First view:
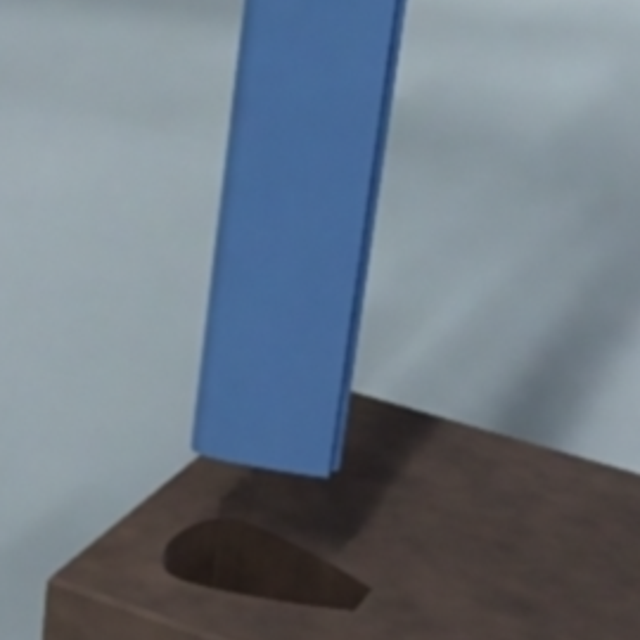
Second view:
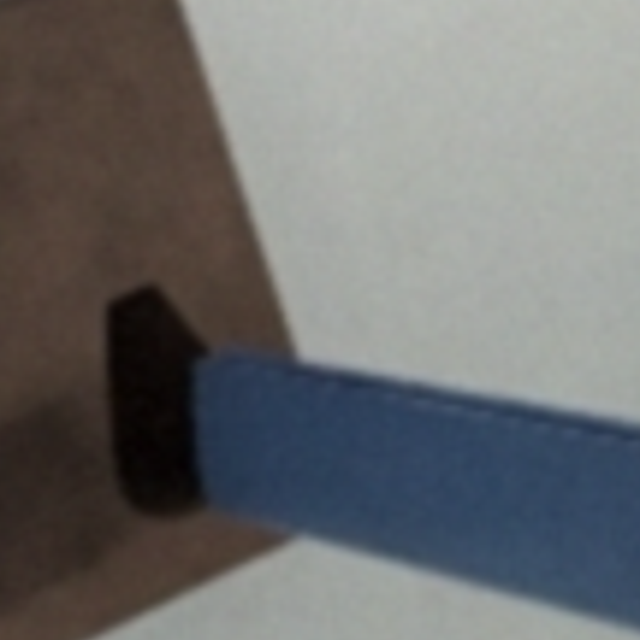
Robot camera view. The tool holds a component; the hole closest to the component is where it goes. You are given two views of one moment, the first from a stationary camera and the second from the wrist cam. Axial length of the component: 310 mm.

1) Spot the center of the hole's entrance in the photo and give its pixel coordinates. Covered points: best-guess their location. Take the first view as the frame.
x=266, y=567
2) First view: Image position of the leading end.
x=263, y=455
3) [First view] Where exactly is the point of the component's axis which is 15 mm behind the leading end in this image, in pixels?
x=286, y=285
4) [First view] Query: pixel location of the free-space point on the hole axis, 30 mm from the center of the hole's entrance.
x=311, y=239
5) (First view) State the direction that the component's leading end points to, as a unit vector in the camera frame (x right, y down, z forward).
[-0.12, 0.97, 0.23]
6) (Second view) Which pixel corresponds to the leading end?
x=234, y=433
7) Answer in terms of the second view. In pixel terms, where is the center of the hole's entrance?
x=168, y=402
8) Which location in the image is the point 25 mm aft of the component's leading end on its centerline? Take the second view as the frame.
x=400, y=472
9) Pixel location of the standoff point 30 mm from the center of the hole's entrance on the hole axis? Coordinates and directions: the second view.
x=392, y=407
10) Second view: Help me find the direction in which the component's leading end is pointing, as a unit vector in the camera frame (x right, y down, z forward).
[-0.55, -0.17, 0.82]
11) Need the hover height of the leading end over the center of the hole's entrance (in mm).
9.7
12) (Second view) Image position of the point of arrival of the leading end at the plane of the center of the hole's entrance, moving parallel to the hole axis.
x=167, y=430
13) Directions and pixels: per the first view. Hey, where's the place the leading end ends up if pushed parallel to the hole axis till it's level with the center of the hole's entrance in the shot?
x=250, y=556
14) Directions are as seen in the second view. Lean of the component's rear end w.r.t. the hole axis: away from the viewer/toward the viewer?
Toward
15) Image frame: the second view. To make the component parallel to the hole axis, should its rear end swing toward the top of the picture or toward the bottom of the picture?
Up
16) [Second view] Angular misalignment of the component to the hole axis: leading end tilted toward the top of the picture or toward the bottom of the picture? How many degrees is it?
5 degrees up
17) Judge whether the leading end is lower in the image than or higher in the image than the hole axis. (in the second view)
Lower
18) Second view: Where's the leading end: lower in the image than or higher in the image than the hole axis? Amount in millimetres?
2.2 mm lower
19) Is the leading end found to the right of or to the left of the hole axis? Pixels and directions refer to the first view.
Left
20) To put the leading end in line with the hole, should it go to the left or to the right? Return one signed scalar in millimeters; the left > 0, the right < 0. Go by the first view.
-1.5
